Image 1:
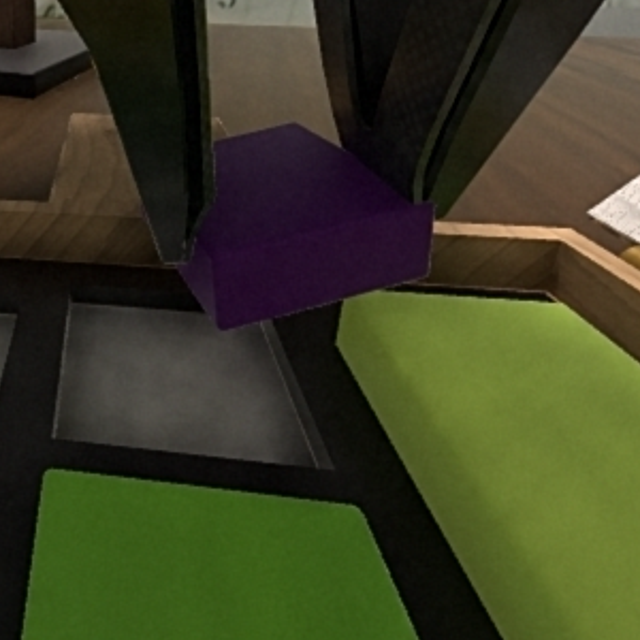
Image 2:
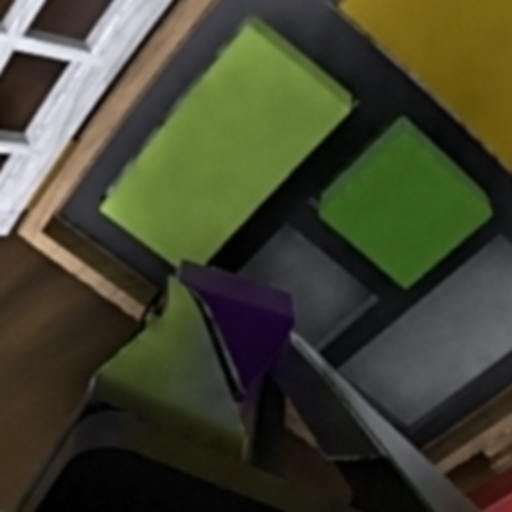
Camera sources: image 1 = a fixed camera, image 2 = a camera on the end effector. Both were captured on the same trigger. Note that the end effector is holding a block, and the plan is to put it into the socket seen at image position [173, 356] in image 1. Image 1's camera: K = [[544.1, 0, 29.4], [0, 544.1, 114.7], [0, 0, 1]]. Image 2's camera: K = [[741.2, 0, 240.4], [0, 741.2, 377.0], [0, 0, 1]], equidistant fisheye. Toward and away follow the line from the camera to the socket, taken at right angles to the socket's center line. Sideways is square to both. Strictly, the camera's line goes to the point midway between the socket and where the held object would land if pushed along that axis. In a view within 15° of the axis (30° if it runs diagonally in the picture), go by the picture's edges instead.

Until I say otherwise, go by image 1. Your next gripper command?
Swing the block's tail end 7 degrees to the right and 8 degrees away from the viewer, pivoting on its leading end. Turn it 16 degrees clockwise, as seen from its tail end. Move the block 10 mm to the left and 13 mm toward the viewer. Then guide it straight in.

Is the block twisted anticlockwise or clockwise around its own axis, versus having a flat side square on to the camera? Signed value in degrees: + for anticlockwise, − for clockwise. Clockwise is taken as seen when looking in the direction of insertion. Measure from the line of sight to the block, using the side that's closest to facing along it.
+29

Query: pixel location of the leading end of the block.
(264, 244)

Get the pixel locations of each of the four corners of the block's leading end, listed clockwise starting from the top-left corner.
(141, 218), (296, 180), (432, 279), (219, 335)

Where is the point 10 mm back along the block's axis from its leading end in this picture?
(262, 183)

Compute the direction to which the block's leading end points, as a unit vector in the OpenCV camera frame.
[0.18, 0.92, 0.35]

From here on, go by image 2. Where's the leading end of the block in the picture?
(217, 320)

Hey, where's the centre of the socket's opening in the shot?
(293, 299)

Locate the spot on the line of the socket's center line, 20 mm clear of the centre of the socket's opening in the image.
(284, 347)

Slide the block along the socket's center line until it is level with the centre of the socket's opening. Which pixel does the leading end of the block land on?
(226, 294)

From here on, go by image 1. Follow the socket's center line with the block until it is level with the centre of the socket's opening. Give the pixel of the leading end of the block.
(256, 313)

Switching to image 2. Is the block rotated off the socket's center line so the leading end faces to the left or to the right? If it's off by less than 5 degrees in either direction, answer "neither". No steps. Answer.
Left

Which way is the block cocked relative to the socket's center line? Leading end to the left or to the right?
Left
